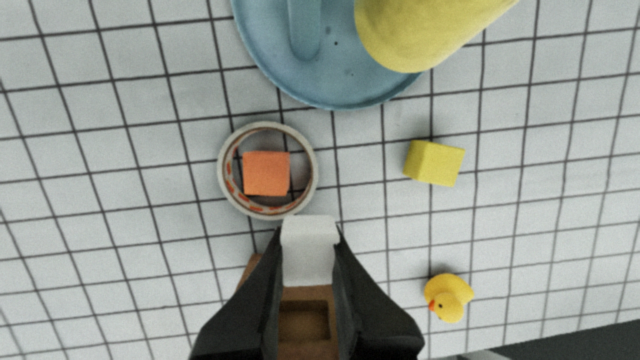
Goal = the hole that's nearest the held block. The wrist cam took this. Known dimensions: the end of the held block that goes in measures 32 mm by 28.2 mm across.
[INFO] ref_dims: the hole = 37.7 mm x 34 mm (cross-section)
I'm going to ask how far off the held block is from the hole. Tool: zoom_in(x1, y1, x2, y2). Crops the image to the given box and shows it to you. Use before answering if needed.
zoom_in(230, 160, 430, 360)
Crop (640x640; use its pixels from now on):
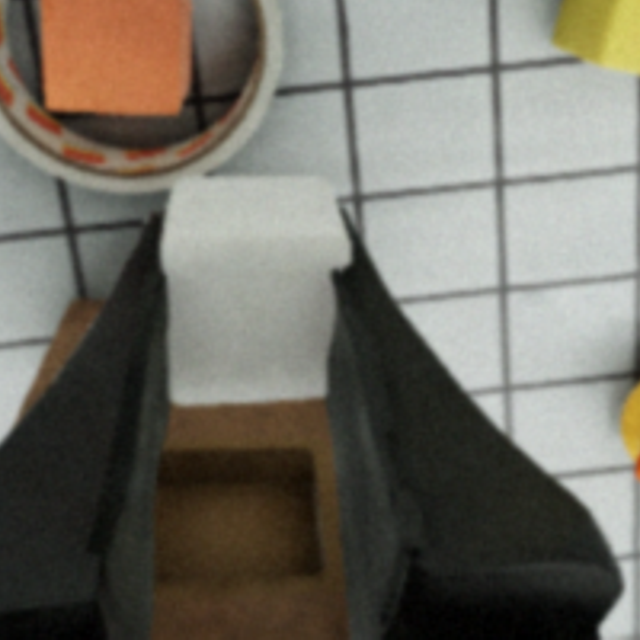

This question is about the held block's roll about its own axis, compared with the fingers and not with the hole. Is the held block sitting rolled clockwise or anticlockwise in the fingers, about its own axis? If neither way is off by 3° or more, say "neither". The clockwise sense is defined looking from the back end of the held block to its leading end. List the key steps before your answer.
Across its leading end, its midline runs from x=175, y=357 to x=333, y=351
Square in the fingers, that would run from x=175, y=357 to x=333, y=352
So it's rolled about 1° anticlockwise
Final answer: neither

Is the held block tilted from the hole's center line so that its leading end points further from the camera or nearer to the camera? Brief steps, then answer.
Leading end at x=254, y=354
30 mm back along its center line: x=253, y=217
If it were straight, that would be at x=255, y=212
The difference has a component of 4.3 px nearer to the camera
At about 2.31 px/mm, that's 4.3 / 2.31 = 1.9 mm
Its back end leans asin(1.9 / 30) = 4° that way, so its leading end points further from the camera
Final answer: Further

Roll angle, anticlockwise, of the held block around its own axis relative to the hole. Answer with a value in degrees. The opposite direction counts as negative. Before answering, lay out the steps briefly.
Across its leading end, its midline runs from x=175, y=357 to x=333, y=351
Matched to the hole, that would run from x=175, y=357 to x=333, y=352
So it's rolled about 1° anticlockwise
Final answer: 1

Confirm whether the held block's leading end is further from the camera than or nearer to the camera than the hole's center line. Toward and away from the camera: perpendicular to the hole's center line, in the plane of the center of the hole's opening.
Nearer

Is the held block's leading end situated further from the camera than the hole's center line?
No

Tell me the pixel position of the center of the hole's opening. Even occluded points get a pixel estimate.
x=233, y=507

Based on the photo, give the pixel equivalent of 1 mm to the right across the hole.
4.6

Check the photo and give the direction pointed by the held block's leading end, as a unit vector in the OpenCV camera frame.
[-0.01, 0.96, 0.28]

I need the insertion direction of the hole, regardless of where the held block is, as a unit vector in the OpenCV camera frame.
[-0.01, 0.98, 0.21]

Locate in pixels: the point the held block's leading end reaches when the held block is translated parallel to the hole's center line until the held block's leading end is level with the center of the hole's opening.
x=254, y=528

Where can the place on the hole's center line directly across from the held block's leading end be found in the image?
x=233, y=337
